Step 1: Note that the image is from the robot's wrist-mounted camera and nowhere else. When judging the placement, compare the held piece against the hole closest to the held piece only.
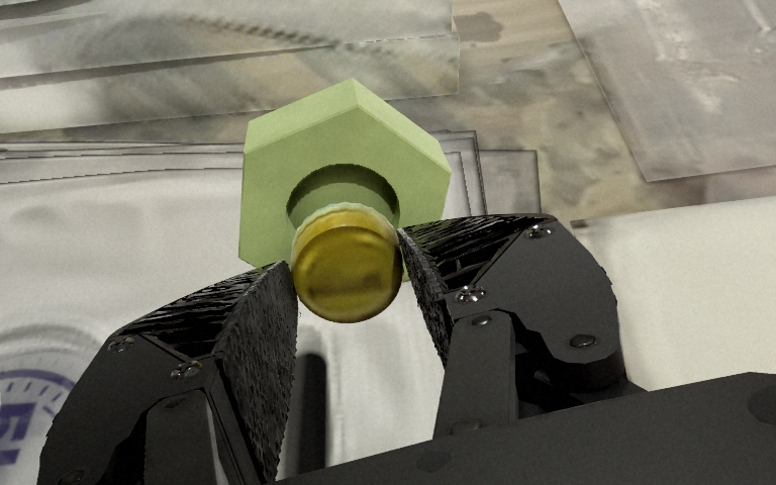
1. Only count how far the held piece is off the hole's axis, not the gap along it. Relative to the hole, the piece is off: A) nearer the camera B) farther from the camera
B
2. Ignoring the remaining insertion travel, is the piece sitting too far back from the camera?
Yes.
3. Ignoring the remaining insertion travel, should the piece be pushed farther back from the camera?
No.
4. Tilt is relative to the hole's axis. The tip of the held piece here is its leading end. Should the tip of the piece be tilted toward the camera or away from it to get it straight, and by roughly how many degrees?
Toward the camera, 6°
